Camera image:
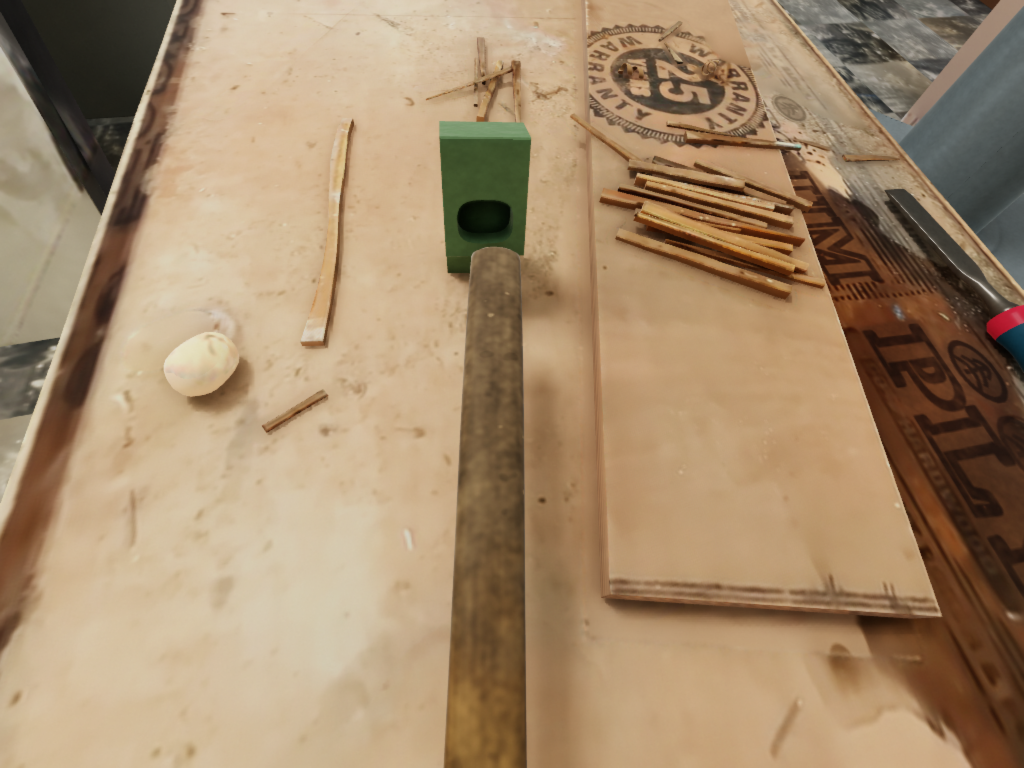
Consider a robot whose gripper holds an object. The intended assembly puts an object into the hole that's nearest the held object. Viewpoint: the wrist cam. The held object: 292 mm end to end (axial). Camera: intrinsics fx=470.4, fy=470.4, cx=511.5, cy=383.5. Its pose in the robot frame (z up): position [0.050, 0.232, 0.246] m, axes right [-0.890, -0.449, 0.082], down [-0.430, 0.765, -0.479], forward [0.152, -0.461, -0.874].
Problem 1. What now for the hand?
Swing the object's tail end 9° to the right and 18° nearer to the camera, pivoting on its leading end. Shift the object 3.9 mm nearer to the camera. Then push it straight in.

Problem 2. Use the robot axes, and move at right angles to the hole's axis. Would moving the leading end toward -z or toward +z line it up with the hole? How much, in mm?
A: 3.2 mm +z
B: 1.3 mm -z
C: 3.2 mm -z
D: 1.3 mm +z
A

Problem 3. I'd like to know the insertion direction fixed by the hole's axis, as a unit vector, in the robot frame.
[0.50, -0.80, -0.34]

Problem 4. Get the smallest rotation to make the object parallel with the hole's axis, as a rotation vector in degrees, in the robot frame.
[17, 9, 5]

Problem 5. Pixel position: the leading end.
(495, 257)

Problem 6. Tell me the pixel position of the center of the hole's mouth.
(485, 222)

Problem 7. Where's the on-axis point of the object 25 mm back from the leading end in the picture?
(495, 296)

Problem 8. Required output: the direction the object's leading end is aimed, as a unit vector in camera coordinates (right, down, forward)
[0.00, -0.87, 0.49]

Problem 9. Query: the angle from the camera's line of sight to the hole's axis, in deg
23°

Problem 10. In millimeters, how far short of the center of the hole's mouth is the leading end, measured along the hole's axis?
34.1 mm

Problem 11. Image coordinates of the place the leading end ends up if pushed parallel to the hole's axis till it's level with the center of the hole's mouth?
(490, 228)

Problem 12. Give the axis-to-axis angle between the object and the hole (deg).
20°
